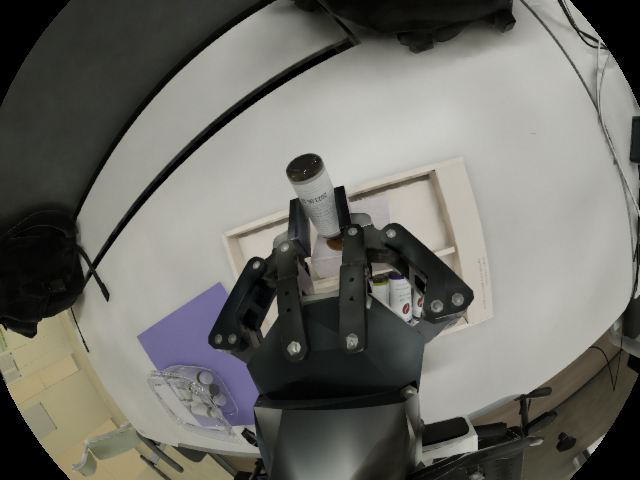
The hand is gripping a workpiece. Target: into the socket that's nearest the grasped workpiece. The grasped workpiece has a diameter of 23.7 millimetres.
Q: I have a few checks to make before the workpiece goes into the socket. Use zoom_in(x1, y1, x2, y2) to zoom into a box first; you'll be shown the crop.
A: zoom_in(250, 90, 430, 270)
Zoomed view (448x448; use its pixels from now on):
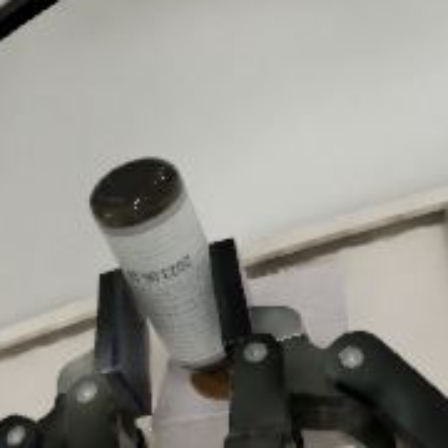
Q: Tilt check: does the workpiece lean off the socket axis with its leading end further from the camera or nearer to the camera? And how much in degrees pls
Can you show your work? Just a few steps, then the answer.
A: If it were straight, the workpiece would be seen about 54° from end-on
It's seen about 41° from end-on
Its rear end leans 54 - 41 = 13° nearer to the camera, so its leading end points further from the camera
Answer: 13 degrees further
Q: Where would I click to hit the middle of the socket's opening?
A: [237, 363]
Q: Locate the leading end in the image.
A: [210, 354]
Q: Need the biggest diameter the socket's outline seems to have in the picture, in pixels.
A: 91
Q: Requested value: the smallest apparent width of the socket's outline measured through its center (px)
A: 56
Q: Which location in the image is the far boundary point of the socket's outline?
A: [226, 339]
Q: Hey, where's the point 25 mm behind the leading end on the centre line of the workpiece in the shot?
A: [186, 302]
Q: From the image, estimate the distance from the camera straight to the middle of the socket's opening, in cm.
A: 19.0 cm
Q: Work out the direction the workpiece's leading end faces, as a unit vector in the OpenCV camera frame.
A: [0.32, 0.57, 0.75]
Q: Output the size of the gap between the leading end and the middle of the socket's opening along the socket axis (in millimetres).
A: 5.8
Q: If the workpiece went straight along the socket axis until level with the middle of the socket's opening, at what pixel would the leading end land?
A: [216, 367]
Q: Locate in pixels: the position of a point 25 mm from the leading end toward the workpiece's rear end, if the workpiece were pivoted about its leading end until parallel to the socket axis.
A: [182, 291]
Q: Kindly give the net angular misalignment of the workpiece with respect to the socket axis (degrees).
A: 13
